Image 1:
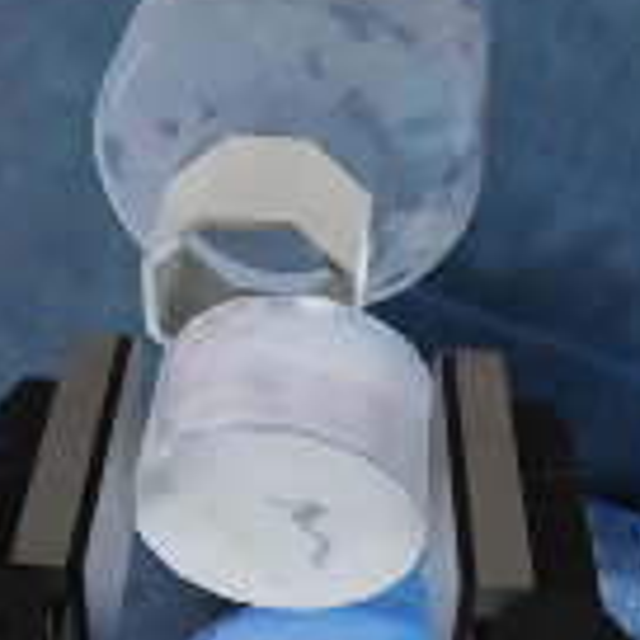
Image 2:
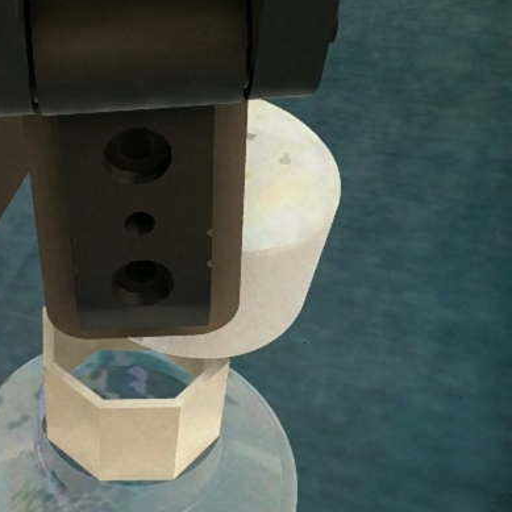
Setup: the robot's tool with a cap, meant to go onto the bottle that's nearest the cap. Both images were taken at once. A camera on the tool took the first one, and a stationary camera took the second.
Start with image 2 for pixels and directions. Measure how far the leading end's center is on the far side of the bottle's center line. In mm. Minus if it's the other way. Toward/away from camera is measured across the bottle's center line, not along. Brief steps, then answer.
Image 2: leading end at (185,272), bottle at (133,333)
Image 1: leading end at (298,388), bottle at (246,306)
Let g be the gap along the axis, d the offset away from image 2's camera, and s the offset to the right in image 2
s ≈ 7.0 mm
In image 2 it looks 8.9 mm out along the axis: 0.65 g + 0.76 d - 0.03 s = 8.9
In image 1 it looks 8.3 mm across the axis (right is positive): 1.0 d + 0.08 s = 8.3
Solving: g = 5.0 mm, d = 7.7 mm
Answer: +7.7
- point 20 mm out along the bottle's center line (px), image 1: (220,419)
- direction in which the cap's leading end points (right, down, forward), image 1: [0.07, -0.64, 0.77]
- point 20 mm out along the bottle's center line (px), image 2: (135,231)
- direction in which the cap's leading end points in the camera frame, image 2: [-0.03, 0.72, 0.69]
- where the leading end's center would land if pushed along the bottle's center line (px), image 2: (184,296)
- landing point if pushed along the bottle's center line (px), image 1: (303,361)

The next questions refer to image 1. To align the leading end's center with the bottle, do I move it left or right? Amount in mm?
8.0 mm left

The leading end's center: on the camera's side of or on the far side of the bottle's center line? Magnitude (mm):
6.6 mm to the far side

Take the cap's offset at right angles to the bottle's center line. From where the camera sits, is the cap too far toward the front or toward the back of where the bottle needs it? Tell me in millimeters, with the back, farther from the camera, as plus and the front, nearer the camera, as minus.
+6.6 mm
